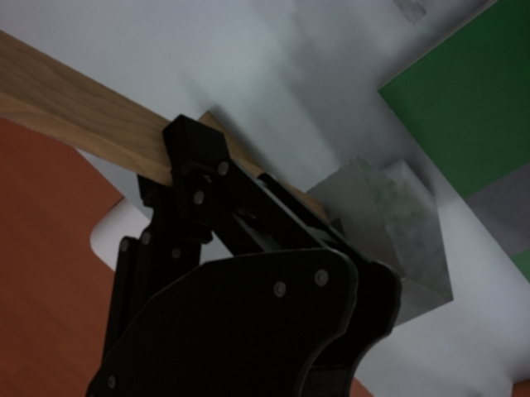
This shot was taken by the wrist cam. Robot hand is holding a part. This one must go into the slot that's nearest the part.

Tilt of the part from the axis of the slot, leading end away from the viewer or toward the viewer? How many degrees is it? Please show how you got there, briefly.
If it were straight, the part would be seen about 41° from end-on
It's seen about 40° from end-on
Its rear end leans 41 - 40 = 1° toward the viewer, so its leading end points away from the viewer
So: 1 degree away
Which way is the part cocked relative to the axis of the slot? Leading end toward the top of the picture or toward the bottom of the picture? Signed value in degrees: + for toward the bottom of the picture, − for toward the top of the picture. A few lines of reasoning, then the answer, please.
Leading end at (323, 226)
50 mm back along its center line: (237, 185)
If it were straight, that would be at (236, 183)
The difference has a component of 1.4 px toward the bottom of the picture
At about 2.89 px/mm, that's 1.4 / 2.89 = 0.5 mm
Its rear end leans asin(0.5 / 50) = 1° that way, so its leading end points toward the top of the picture
So: -1
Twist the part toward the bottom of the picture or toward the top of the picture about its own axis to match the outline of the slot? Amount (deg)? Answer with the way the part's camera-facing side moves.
6 degrees down
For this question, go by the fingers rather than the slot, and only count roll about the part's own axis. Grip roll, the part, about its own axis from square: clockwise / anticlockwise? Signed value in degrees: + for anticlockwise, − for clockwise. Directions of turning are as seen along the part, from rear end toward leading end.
7
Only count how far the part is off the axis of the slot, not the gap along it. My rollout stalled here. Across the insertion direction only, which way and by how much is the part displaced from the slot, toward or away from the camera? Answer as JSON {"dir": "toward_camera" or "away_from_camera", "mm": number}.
{"dir": "away_from_camera", "mm": 11.7}
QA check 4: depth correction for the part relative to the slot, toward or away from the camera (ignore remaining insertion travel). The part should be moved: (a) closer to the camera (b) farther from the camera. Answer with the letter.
a
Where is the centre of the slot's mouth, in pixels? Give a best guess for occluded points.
(339, 246)
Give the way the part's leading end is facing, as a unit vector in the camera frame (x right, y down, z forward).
[0.67, 0.32, 0.67]
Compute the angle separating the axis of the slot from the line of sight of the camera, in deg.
39
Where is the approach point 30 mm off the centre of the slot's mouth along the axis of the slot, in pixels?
(291, 224)
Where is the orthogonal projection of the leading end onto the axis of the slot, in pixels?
(338, 245)
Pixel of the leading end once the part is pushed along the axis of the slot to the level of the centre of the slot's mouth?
(324, 227)
